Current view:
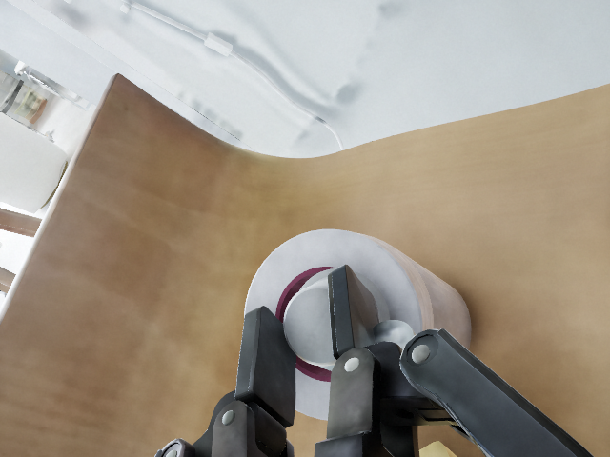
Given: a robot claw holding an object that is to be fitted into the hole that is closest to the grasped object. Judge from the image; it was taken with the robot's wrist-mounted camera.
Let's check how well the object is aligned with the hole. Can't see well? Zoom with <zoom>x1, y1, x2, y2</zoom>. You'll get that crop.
<zoom>260, 207, 510, 457</zoom>
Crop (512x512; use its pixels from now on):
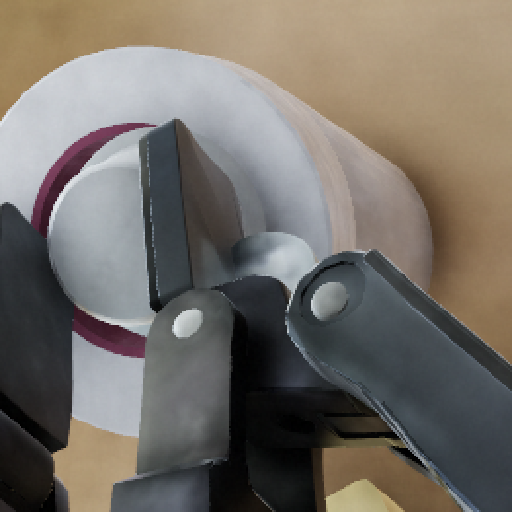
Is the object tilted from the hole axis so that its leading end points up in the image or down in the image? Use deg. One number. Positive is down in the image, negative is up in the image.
0
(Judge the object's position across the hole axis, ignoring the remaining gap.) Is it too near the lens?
Yes
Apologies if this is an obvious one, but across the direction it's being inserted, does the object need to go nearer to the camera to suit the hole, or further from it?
further
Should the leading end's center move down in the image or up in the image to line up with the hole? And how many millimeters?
0.0 mm
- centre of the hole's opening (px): [135, 239]
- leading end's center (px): [162, 231]
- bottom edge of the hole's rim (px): [166, 345]
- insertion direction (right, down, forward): [0.39, 0.07, 0.92]
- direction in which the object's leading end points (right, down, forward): [0.38, 0.08, 0.92]
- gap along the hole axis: 0.8 mm
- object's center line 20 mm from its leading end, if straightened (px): [123, 242]
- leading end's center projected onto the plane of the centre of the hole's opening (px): [164, 231]
